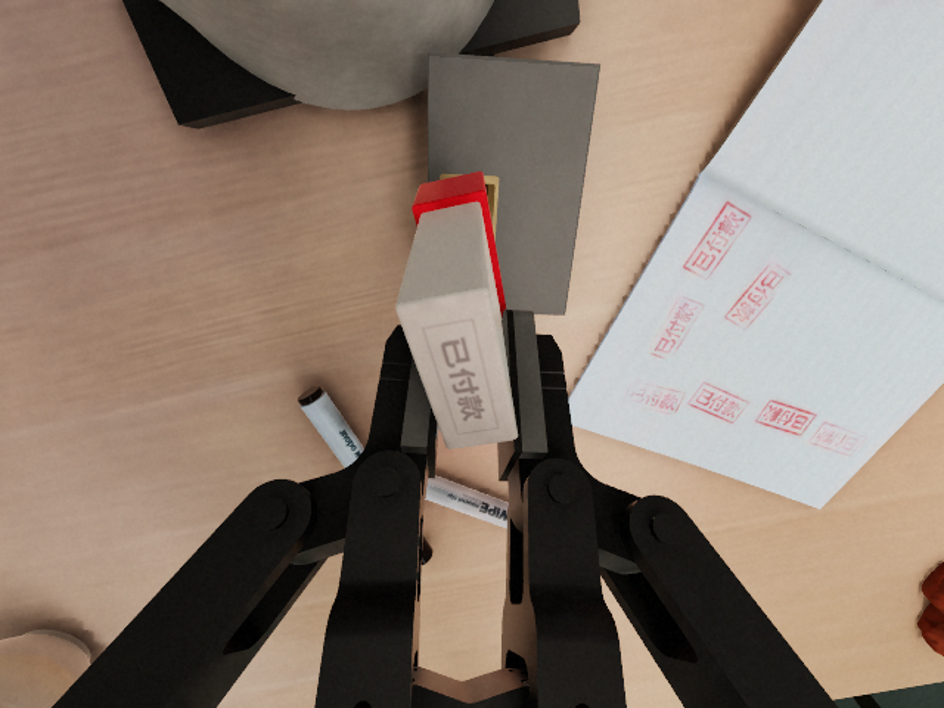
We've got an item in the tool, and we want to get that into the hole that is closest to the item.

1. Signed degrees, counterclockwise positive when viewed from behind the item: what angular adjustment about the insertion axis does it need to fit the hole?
-14.4
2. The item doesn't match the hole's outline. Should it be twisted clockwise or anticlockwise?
clockwise
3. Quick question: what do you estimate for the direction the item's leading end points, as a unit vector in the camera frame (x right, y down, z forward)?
[-0.01, -0.60, 0.80]
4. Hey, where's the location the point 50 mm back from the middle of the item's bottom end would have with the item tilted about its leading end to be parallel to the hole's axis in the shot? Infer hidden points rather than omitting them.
(472, 276)
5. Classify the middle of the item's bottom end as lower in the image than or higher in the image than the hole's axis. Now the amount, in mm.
higher, 2.8 mm
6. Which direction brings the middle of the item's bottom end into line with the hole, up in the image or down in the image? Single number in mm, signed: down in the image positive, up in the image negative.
2.8
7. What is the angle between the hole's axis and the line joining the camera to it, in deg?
7.0°
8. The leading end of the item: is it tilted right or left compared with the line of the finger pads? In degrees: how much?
left, 0.3°
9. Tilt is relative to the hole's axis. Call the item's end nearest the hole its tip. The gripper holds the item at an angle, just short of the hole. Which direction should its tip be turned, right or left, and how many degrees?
Left, 1.7 degrees
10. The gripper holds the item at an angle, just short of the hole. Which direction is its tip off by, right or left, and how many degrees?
Right, 1.7 degrees
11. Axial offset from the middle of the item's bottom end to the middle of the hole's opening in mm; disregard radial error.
Can't tell exactly from nearly end-on: roughly 29 to 47 mm. A side view would help.
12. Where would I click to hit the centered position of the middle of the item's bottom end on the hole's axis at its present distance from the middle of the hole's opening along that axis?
(471, 250)
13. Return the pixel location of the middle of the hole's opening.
(467, 236)
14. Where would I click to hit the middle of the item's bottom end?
(464, 241)
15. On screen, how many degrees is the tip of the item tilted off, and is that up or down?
13.7°, up
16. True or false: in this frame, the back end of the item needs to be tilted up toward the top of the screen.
True
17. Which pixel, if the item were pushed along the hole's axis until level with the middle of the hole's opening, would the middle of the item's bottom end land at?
(461, 229)
